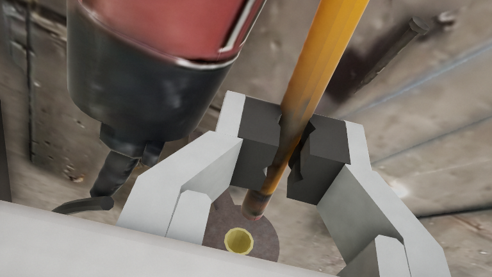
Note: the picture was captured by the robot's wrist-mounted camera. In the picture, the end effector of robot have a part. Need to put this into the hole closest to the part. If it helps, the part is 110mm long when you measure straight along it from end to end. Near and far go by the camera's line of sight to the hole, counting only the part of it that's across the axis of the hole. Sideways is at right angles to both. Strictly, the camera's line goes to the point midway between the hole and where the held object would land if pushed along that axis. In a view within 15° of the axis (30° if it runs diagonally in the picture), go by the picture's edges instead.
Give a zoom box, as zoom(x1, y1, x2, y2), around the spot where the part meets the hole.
zoom(150, 107, 320, 277)
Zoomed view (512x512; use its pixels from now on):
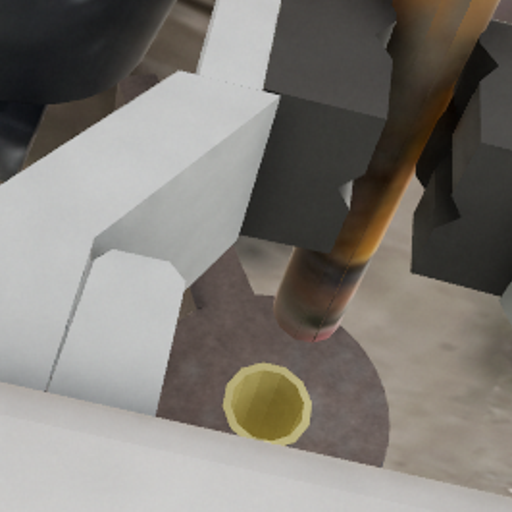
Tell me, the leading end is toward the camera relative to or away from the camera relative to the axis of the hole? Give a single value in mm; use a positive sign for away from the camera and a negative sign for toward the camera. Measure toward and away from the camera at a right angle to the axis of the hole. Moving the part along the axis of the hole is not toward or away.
-4.4
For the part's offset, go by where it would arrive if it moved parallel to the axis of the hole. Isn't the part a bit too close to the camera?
Yes
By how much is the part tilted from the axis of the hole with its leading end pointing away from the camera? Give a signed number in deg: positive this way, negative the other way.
0
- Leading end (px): [303, 318]
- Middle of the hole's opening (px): [267, 404]
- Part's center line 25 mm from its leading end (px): [356, 198]
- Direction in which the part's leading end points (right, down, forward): [-0.21, 0.65, 0.73]
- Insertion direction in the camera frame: [-0.20, 0.66, 0.73]
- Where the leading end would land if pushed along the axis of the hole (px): [256, 430]
